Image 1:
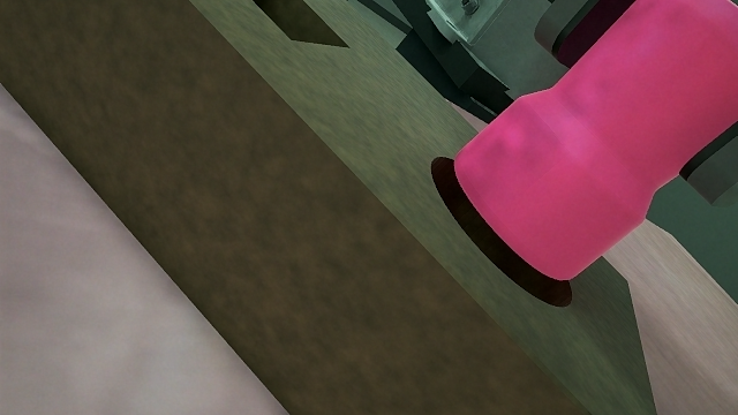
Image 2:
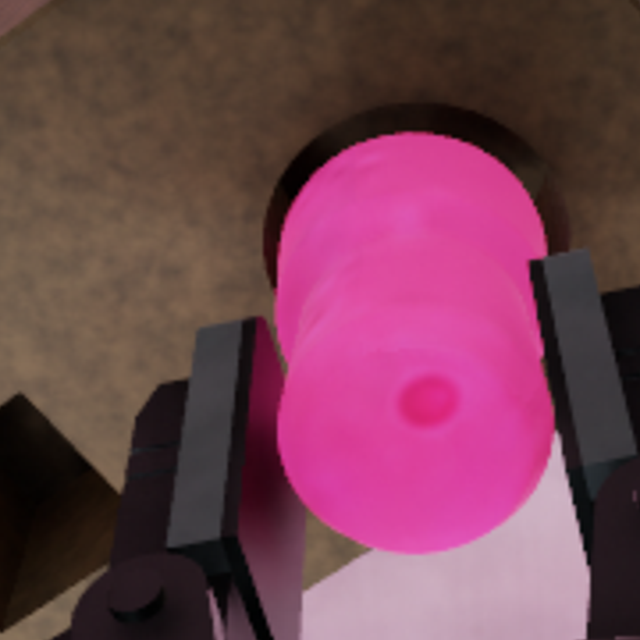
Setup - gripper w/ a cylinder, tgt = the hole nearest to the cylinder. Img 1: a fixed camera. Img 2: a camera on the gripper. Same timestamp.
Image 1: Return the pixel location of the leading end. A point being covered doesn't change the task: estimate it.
(507, 218)

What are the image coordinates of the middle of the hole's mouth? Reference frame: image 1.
(502, 226)

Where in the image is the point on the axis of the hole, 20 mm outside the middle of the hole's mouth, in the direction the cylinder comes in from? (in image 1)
(581, 157)

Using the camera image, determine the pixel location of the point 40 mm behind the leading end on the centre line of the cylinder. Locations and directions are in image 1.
(684, 68)

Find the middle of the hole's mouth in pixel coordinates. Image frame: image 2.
(417, 244)

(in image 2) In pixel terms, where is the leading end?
(413, 250)

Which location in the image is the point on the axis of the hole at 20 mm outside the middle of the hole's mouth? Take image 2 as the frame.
(421, 323)

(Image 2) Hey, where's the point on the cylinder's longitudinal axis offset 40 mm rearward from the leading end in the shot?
(415, 413)

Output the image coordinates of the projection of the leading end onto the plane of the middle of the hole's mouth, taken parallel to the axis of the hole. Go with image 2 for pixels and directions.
(412, 243)

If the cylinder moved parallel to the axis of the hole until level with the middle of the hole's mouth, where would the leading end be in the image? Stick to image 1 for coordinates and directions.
(501, 224)

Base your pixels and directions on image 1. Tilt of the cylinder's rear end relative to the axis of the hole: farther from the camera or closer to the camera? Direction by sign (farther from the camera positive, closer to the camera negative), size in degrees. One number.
2

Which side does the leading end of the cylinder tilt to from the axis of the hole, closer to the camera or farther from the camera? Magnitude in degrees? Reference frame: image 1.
Closer, 2°

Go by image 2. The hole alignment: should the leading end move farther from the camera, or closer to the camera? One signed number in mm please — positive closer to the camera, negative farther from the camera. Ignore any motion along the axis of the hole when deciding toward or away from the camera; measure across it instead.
-0.1
